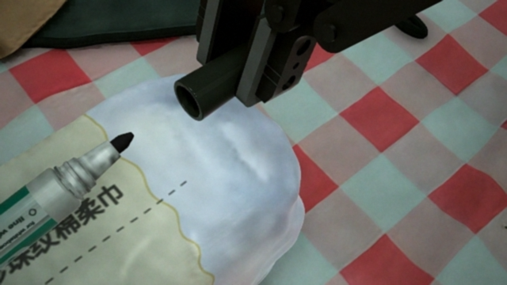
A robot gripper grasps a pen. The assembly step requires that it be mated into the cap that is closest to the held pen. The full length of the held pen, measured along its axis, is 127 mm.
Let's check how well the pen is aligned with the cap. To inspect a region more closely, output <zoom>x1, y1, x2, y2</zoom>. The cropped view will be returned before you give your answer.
<zoom>40, 10, 250, 220</zoom>
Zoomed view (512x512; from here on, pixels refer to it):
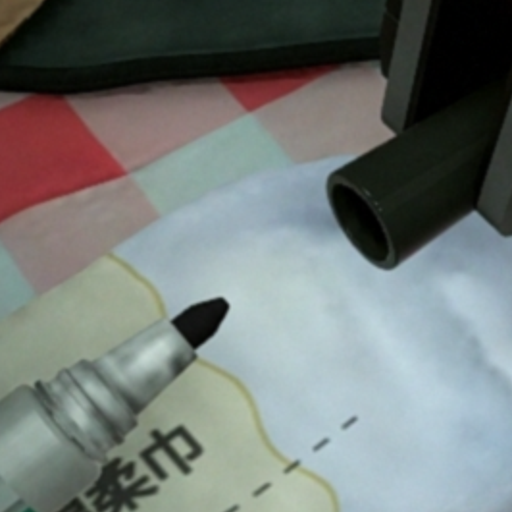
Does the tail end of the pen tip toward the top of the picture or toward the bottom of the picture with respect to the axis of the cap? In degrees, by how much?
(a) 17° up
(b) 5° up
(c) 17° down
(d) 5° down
d
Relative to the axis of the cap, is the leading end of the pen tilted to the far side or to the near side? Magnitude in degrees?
near side, 10°
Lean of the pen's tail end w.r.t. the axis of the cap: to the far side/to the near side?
far side
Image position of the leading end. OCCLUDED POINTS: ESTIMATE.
[226, 301]
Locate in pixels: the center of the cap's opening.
[360, 222]
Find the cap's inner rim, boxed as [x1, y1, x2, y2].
[332, 183, 388, 260]
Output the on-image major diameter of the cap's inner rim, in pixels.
89 px
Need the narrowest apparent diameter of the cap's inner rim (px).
32 px
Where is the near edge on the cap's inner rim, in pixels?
[374, 213]
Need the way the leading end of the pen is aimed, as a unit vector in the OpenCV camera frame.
[0.74, -0.63, 0.24]
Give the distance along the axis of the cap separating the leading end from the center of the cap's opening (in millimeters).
23.0 mm
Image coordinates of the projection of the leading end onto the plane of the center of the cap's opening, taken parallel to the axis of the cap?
[359, 215]
